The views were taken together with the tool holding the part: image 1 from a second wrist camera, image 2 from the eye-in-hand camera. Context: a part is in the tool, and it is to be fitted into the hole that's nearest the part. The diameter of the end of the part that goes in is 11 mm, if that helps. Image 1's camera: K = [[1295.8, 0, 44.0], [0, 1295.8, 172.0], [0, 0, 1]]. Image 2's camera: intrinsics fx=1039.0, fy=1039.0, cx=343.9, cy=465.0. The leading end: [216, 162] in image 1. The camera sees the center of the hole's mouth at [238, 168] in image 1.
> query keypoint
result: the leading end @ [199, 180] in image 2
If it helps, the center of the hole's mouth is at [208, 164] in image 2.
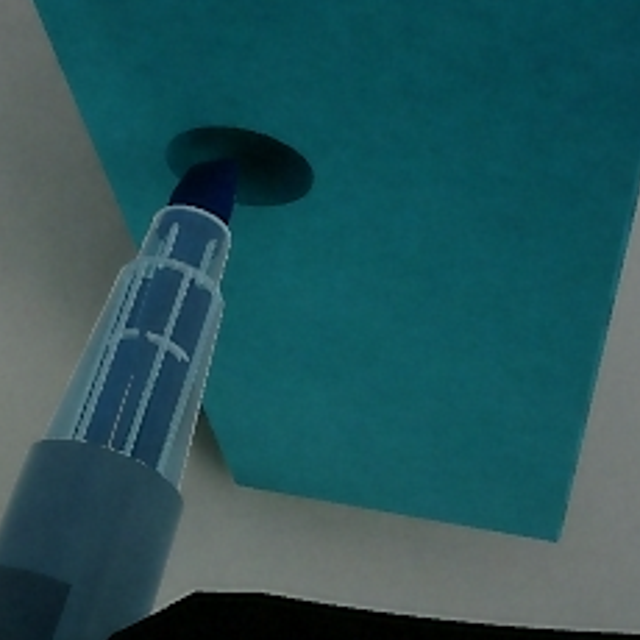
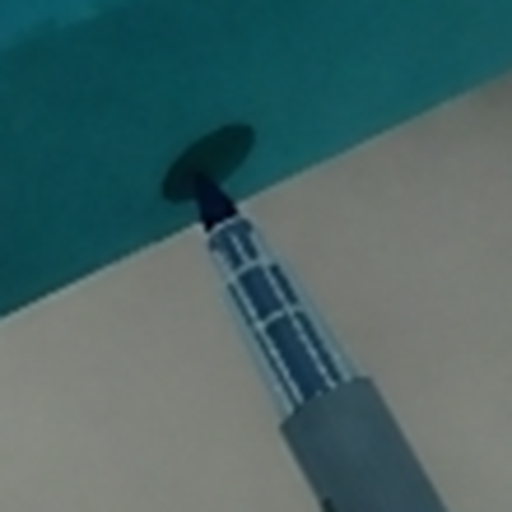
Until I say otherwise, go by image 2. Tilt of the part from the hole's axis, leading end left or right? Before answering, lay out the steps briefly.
Leading end at [199, 180]
30 mm back along its center line: [339, 429]
If it were straight, that would be at [369, 410]
The difference has a component of 35.4 px left
At about 9.96 px/mm, that's 35.4 / 9.96 = 3.6 mm
Its tail end leans asin(3.6 / 30) = 7° that way, so its leading end points right
Final answer: Right

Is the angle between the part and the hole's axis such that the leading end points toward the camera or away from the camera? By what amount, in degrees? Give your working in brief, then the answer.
If it were straight, the part would be seen about 66° from end-on
It's seen about 67° from end-on
Its tail end leans 67 - 66 = 1° away from the camera, so its leading end points toward the camera
Final answer: 1° toward

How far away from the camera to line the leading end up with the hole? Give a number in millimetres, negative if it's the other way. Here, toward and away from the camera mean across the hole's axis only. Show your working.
Image 2: leading end at [199, 180], hole at [208, 164]
Image 1: leading end at [216, 162], hole at [238, 168]
Let g be the gap along the axis, d the offset away from image 2's camera, and s the offset to the right in image 2
s ≈ -1.8 mm
In image 2 it looks 0.6 mm out along the axis: 0.91 g + 0.41 d = 0.6
In image 1 it looks -1.7 mm across the axis (right is positive): -0.75 d + 0.67 s = -1.7
Solving: g = 0.4 mm, d = 0.7 mm
Final answer: -0.7
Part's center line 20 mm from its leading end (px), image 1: [137, 388]
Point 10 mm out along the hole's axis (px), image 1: [212, 282]
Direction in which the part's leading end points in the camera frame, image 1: [0.34, -0.78, 0.52]
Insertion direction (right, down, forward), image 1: [0.26, -0.85, 0.46]
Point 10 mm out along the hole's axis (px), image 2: [264, 239]
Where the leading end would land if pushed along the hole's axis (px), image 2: [197, 177]
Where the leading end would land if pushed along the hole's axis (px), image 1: [217, 158]

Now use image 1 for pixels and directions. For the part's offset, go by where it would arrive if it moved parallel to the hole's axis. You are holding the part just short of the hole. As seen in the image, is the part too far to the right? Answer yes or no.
No

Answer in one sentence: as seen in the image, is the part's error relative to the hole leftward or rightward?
Its error is leftward.

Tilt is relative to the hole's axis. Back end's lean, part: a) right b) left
b

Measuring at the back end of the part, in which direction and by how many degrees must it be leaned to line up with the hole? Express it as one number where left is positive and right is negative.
-5°
